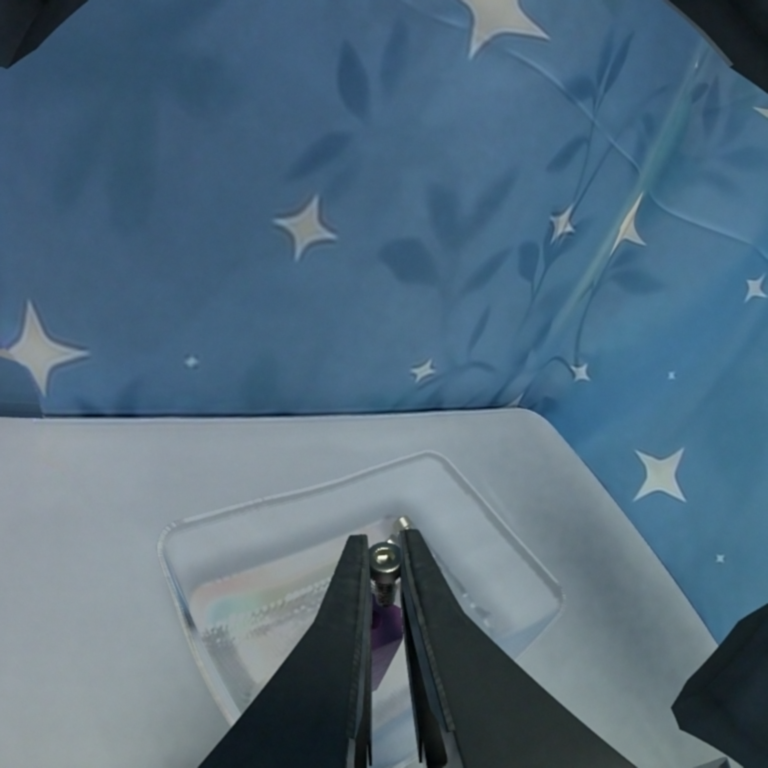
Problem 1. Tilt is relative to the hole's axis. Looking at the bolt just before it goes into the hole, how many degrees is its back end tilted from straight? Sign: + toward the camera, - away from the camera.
+17°
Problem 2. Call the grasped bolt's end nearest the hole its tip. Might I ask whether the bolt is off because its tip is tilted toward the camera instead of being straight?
No
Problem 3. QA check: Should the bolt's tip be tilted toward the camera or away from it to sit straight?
The tip should be tilted 17° toward the camera.
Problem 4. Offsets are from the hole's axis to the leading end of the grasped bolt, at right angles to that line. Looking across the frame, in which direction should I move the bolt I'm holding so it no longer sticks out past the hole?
To the left.
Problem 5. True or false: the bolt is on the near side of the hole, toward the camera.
False
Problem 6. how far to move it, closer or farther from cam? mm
closer, 5 mm
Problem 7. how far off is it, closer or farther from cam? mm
farther, 5 mm
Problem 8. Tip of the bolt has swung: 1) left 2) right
2
